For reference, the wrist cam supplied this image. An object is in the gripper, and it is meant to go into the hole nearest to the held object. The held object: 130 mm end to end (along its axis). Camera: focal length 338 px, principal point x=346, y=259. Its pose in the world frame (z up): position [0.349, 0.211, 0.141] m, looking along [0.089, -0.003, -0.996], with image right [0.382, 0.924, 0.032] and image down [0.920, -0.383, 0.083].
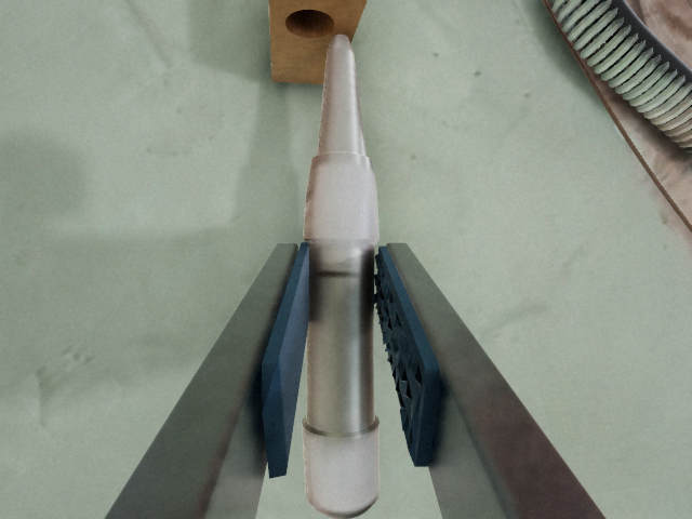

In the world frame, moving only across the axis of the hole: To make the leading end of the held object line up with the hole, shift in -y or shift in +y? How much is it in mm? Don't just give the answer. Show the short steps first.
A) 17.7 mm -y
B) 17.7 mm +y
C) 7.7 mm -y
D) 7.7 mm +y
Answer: Move right ≈ -8.2 mm, along [0.35, 0.94, -0.01]
Move away from the camera ≈ -4.5 mm, along [0.00, -0.01, -1.00]
y: -8.2 × 0.94 + -4.5 × -0.01 = -7.7 mm
Answer: C
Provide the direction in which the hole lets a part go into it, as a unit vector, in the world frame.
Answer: [-0.94, 0.35, 0.00]
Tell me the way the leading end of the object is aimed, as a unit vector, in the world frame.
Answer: [-0.92, 0.38, -0.11]
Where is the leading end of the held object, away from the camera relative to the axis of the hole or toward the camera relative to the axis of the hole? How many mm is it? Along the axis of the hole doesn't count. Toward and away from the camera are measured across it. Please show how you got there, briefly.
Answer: Leading end at x=340, y=39, hole at x=310, y=24
Gap along the axis ≈ 1.5 mm
Pushed straight in, it lands at x=339, y=34
Its miss has a component of 9.7 px away from the camera
Scale that way ≈ 2.13 px/mm
Offset = 9.7 / 2.13 = 4.6 mm
Answer: 4.6 mm away
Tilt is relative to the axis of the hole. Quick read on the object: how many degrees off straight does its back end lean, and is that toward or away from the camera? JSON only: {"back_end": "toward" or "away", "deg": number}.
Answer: {"back_end": "toward", "deg": 6}
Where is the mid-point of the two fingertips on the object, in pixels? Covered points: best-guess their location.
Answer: x=342, y=275
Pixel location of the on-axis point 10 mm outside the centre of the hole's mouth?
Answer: x=311, y=63
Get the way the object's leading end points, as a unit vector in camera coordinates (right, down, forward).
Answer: [-0.01, -1.00, 0.02]
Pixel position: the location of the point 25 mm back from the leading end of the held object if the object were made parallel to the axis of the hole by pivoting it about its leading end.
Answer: x=342, y=129
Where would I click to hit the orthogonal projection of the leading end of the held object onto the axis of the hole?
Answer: x=310, y=30
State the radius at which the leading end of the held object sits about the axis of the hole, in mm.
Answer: 9.4
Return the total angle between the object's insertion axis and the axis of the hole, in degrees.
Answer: 6
